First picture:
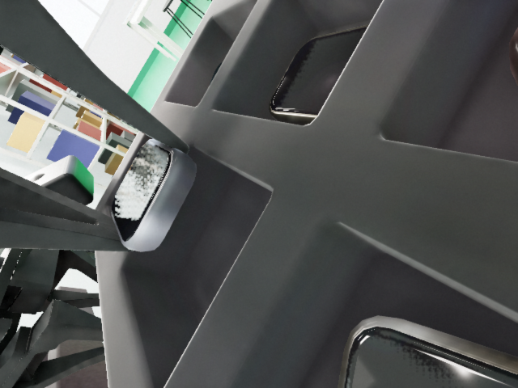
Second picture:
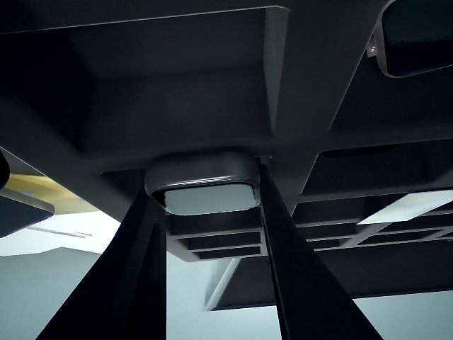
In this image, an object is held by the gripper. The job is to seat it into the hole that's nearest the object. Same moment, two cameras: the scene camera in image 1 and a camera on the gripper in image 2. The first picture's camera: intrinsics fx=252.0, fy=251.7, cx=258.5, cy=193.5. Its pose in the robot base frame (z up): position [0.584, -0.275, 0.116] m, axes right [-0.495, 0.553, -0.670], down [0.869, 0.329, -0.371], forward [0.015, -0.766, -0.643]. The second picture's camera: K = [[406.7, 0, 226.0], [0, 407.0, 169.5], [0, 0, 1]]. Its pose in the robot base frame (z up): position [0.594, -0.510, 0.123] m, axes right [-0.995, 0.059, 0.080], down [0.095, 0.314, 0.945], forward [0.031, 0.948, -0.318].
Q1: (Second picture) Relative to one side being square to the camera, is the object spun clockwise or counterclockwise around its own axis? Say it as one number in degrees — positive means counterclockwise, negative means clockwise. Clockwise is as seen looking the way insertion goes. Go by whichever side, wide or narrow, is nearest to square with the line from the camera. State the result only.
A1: 7
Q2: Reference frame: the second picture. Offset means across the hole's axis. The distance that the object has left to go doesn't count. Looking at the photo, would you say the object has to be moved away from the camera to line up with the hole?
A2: Yes
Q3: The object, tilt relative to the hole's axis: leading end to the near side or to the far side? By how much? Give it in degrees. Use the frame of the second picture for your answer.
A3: 1° to the near side
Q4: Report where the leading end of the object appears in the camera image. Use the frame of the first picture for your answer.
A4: (164, 195)
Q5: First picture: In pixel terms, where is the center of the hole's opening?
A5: (176, 240)
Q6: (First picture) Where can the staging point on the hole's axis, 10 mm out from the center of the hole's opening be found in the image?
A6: (147, 231)
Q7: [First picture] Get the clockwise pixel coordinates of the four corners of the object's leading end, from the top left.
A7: (168, 151), (205, 170), (159, 256), (135, 214)
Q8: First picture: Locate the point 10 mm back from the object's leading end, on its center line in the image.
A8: (140, 186)
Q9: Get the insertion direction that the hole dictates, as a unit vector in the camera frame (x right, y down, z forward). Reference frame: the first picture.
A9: [0.67, 0.37, 0.64]
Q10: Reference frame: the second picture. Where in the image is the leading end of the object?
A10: (206, 170)
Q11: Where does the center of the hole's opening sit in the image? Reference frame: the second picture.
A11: (195, 188)
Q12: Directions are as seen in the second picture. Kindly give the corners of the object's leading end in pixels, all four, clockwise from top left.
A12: (145, 156), (250, 145), (254, 181), (173, 189)
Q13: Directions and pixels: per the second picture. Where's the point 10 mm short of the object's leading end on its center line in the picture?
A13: (208, 197)
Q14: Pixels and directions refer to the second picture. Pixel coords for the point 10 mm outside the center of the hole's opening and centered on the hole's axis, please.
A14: (196, 211)
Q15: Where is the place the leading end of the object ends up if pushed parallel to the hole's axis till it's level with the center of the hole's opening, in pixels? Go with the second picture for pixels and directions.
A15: (206, 168)
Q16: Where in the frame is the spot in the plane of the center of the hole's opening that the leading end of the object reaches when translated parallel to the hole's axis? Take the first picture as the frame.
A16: (166, 196)
